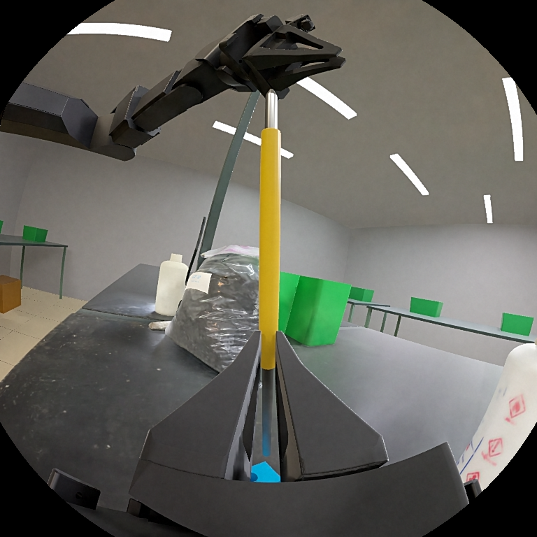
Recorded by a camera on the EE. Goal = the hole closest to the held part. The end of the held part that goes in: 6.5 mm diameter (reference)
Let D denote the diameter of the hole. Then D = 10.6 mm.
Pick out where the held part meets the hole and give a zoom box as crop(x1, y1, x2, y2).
crop(220, 410, 320, 510)
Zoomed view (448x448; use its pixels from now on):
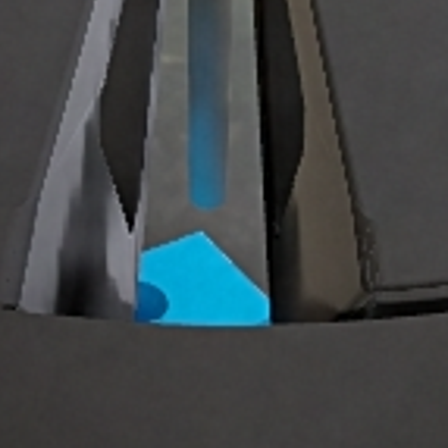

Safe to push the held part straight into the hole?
No. Swing the held part's upper end 8° right and 10° away from the camera, pivoting on its bottom. Shift the held part 0.0064 m left and 0.0121 m toward the camera. Then guide it straight in.
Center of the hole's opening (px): (139, 301)
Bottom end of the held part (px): (207, 197)
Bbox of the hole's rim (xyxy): [110, 281, 168, 322]
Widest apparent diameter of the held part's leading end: 37 px
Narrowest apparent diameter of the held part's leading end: 27 px
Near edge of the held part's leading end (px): (204, 210)
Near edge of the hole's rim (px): (132, 321)
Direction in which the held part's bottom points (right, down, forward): [-0.01, 0.99, 0.13]
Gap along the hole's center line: 0.0235 m
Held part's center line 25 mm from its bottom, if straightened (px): (234, 108)
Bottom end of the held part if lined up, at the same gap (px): (158, 233)
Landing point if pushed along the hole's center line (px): (186, 266)
